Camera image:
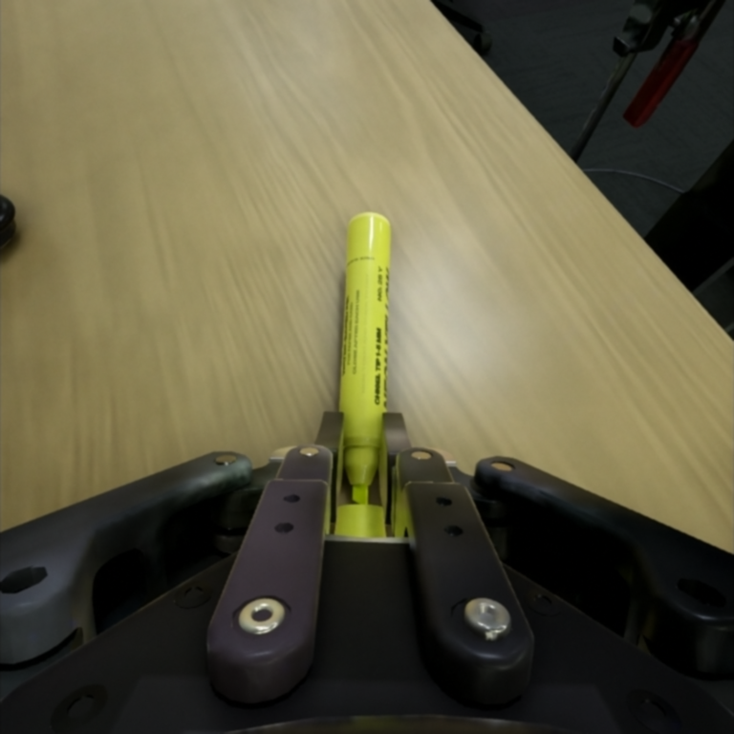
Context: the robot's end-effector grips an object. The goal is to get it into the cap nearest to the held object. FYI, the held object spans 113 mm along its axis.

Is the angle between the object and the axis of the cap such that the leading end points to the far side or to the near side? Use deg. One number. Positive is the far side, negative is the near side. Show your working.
Leading end at [362, 507]
50 mm back along its center line: [367, 366]
If it were straight, that would be at [364, 372]
The difference has a component of 7.4 px to the near side
At about 1.18 px/mm, that's 7.4 / 1.18 = 6.3 mm
Its rear end leans asin(6.3 / 50) = 7° that way, so its leading end points to the far side
=> 7

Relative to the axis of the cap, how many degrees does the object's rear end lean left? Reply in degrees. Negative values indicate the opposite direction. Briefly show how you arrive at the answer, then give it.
Leading end at [362, 507]
50 mm back along its center line: [367, 366]
If it were straight, that would be at [364, 372]
The difference has a component of 2.7 px right
At about 2.65 px/mm, that's 2.7 / 2.65 = 1.0 mm
Its rear end leans asin(1.0 / 50) = 1° that way, so its leading end points left
=> -1

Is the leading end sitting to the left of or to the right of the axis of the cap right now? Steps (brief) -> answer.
Leading end at [362, 507], cap at [360, 508]
Gap along the axis ≈ 0.8 mm
Pushed straight in, it lands at [362, 510]
Its miss has a component of 2.0 px right
Scale that way ≈ 3.06 px/mm
Offset = 2.0 / 3.06 = 0.7 mm
=> Right
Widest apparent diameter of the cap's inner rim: 40 px
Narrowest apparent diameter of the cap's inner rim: 6 px
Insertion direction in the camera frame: [-0.01, 0.89, -0.45]
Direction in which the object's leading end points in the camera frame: [-0.03, 0.94, -0.33]
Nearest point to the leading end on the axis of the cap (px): [360, 505]
